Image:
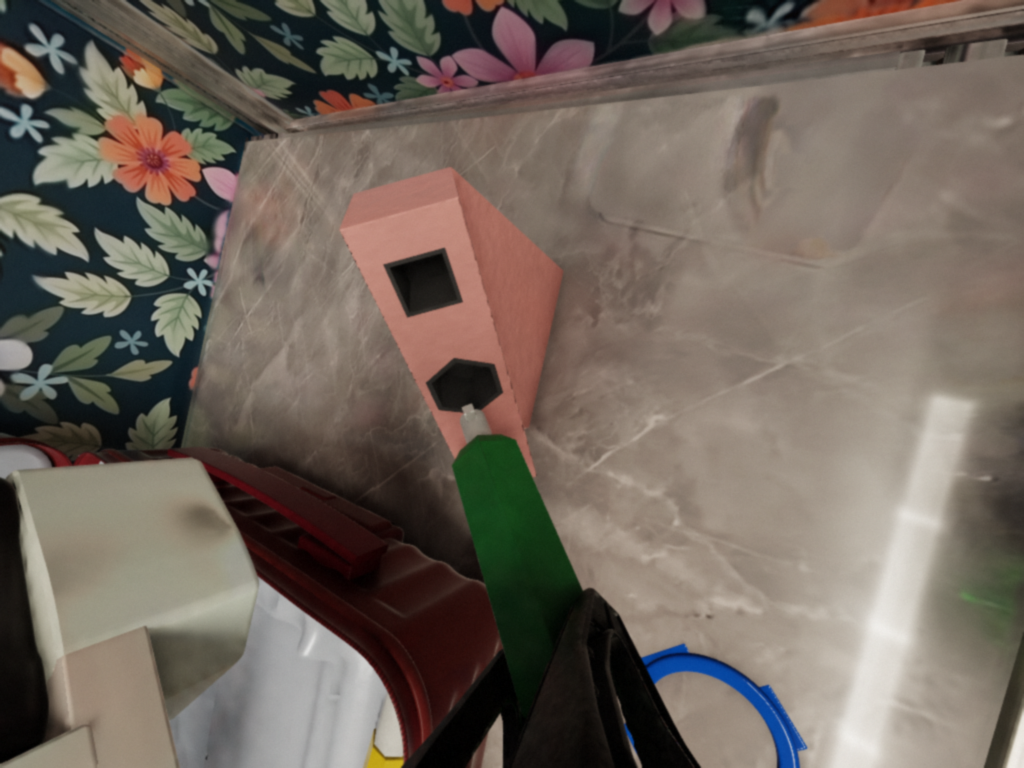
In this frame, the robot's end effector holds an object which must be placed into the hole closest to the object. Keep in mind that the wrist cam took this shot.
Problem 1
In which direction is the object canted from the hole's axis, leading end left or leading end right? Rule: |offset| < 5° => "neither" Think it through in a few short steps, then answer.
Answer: Leading end at [472, 418]
50 mm back along its center line: [506, 512]
If it were straight, that would be at [485, 513]
The difference has a component of 20.8 px right
At about 2.67 px/mm, that's 20.8 / 2.67 = 7.8 mm
Its tail end leans asin(7.8 / 50) = 9° that way, so its leading end points left
Final answer: Left
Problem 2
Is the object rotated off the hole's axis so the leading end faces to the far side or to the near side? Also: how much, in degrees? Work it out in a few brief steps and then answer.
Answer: If it were straight, the object would be seen about 46° from end-on
It's seen about 50° from end-on
Its tail end leans 50 - 46 = 4° to the far side, so its leading end points to the near side
Final answer: Near side, 4°
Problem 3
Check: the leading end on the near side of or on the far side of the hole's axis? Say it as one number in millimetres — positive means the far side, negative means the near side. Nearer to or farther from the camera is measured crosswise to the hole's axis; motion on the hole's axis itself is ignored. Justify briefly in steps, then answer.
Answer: Leading end at [472, 418], hole at [465, 387]
Gap along the axis ≈ 11.7 mm
Pushed straight in, it lands at [469, 400]
Its miss has a component of 13.5 px to the far side
Scale that way ≈ 1.54 px/mm
Offset = 13.5 / 1.54 = 8.8 mm
Final answer: 8.8
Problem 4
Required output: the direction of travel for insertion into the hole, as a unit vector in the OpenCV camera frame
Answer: [-0.18, -0.65, 0.74]
